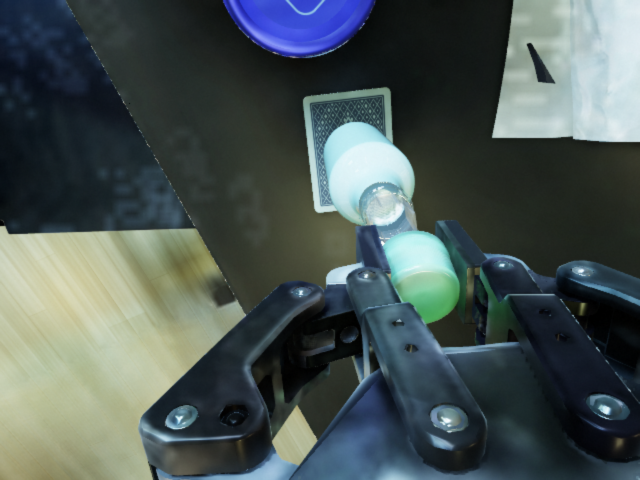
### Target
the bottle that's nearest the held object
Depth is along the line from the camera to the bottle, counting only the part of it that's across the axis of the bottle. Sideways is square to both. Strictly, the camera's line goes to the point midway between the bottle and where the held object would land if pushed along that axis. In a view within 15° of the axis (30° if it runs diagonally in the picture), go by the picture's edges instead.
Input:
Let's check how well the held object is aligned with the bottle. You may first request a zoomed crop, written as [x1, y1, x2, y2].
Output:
[300, 180, 470, 350]
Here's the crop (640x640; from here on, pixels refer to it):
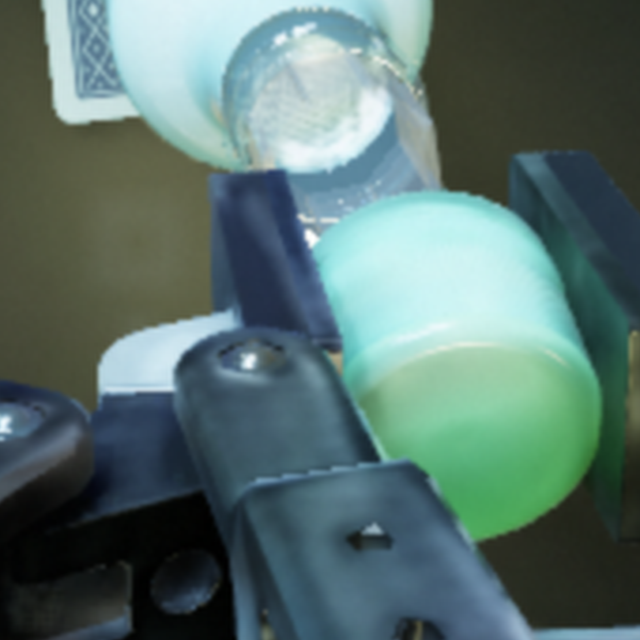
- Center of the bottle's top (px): (352, 173)
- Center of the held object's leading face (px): (418, 305)
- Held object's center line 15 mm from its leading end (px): (449, 403)
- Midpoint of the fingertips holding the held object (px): (394, 256)
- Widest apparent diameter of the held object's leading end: 276 px
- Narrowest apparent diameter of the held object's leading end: 218 px
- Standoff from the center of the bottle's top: 32.4 mm
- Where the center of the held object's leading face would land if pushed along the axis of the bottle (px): (356, 186)
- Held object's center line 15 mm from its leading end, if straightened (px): (455, 376)
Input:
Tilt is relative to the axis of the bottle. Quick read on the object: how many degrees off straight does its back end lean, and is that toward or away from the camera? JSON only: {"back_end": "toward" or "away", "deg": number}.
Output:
{"back_end": "away", "deg": 9}
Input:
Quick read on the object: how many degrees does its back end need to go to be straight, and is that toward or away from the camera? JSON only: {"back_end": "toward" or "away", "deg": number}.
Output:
{"back_end": "toward", "deg": 9}
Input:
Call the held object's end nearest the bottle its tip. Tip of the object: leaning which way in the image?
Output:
Right
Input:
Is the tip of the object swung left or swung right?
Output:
It's swung right.
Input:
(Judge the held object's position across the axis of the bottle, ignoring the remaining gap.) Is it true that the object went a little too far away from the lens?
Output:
Yes
